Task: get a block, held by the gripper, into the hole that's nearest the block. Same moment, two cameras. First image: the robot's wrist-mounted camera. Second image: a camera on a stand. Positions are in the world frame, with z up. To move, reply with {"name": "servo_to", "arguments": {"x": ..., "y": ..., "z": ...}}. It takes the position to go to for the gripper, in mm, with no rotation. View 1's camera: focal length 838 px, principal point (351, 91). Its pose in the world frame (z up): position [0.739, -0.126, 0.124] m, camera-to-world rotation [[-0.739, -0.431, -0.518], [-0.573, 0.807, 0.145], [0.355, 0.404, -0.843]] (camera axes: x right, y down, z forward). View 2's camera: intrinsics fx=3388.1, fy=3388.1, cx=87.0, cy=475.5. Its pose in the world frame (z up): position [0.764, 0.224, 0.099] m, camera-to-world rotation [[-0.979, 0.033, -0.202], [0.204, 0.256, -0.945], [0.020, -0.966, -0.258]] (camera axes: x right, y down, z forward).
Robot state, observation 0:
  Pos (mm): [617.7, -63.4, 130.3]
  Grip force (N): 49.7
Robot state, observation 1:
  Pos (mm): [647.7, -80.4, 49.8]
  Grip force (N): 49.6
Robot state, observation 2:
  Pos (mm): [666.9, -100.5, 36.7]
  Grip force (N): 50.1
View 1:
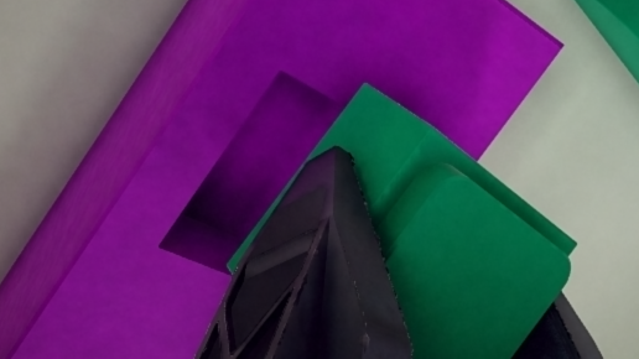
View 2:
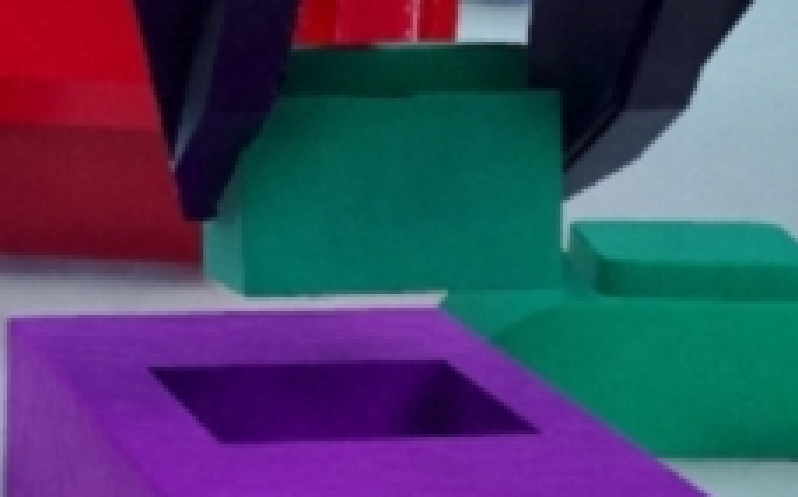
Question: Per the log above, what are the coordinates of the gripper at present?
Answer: [666.9, -100.5, 36.7]
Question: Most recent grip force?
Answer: 50.1 N
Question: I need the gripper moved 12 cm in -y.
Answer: {"name": "servo_to", "arguments": {"x": 666.9, "y": -220.5, "z": 36.7}}
